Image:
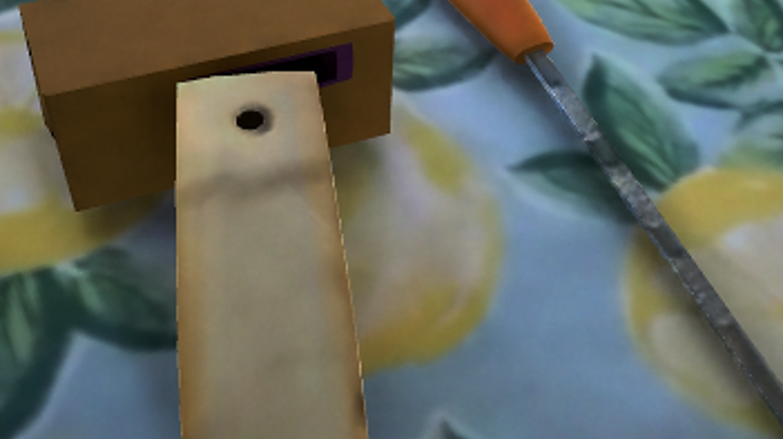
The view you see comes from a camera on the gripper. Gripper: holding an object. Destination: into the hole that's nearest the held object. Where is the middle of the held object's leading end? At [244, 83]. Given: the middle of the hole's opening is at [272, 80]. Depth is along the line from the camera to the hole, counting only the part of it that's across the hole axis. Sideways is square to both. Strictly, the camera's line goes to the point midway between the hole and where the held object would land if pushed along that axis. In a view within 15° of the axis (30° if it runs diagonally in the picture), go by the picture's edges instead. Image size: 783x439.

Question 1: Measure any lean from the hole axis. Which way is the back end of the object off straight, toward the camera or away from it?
Away from the camera, by 2°.

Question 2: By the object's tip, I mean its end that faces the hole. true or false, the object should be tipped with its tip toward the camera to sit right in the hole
false

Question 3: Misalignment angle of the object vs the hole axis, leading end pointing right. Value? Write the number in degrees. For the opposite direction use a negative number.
16

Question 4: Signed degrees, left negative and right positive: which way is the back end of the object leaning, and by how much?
-16°

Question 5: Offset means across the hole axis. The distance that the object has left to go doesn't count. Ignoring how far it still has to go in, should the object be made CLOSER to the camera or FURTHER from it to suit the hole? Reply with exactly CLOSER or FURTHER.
FURTHER

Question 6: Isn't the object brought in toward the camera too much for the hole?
Yes
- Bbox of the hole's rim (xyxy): [203, 50, 337, 107]
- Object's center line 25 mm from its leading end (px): [253, 181]
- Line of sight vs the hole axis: 38°
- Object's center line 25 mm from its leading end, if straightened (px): [287, 162]
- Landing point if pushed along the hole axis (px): [237, 72]
